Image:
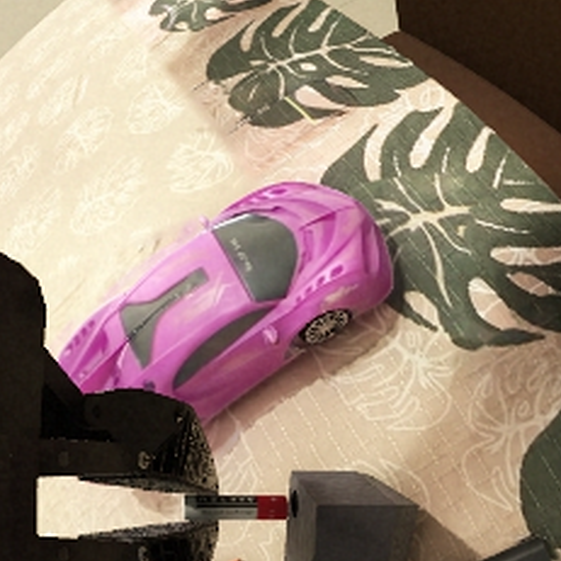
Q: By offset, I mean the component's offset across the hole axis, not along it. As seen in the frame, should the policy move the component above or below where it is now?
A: Above
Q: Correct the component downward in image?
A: No
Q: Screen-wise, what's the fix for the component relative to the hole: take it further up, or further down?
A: Take it further up on the screen.
